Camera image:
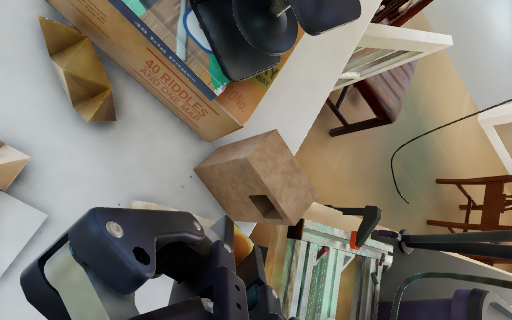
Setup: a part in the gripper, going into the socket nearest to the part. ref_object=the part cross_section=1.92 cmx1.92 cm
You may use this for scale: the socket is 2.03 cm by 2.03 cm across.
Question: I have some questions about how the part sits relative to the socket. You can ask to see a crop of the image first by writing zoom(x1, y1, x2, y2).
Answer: zoom(210, 150, 330, 270)
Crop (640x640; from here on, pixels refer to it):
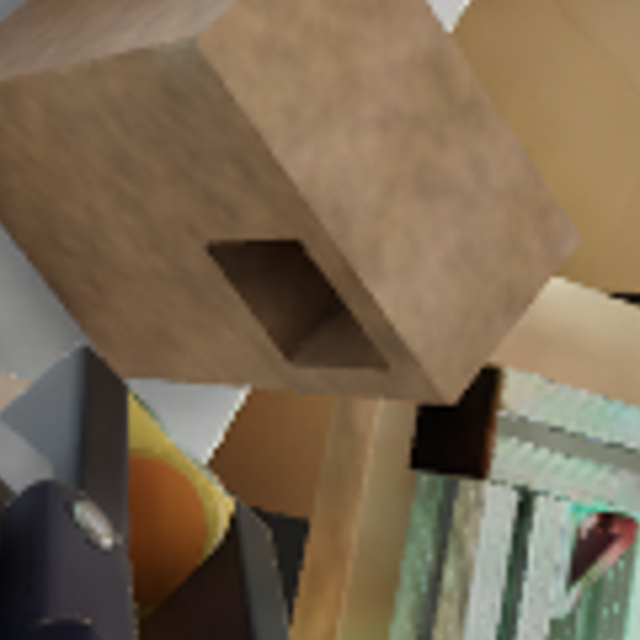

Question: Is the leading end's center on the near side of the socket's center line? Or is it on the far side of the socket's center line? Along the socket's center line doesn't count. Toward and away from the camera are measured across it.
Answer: Near side

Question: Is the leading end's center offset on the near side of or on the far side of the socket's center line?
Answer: Near side

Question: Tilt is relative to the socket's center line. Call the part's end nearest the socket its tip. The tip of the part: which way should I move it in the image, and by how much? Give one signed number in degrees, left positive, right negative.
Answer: 4.3°

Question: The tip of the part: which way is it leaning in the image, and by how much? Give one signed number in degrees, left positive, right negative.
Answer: -4.3°

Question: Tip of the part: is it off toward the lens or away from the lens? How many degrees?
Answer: Toward the lens, 22.8°

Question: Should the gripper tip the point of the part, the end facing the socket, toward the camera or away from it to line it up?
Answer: Away from it

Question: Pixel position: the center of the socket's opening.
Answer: [294, 305]

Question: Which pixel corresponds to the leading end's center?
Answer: [177, 440]

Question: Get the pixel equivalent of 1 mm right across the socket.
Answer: 8.4

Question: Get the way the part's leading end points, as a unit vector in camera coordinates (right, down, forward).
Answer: [0.72, -0.68, 0.14]

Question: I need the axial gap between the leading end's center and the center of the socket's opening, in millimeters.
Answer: 24.2 mm

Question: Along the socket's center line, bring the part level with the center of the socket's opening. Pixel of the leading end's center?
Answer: [308, 291]
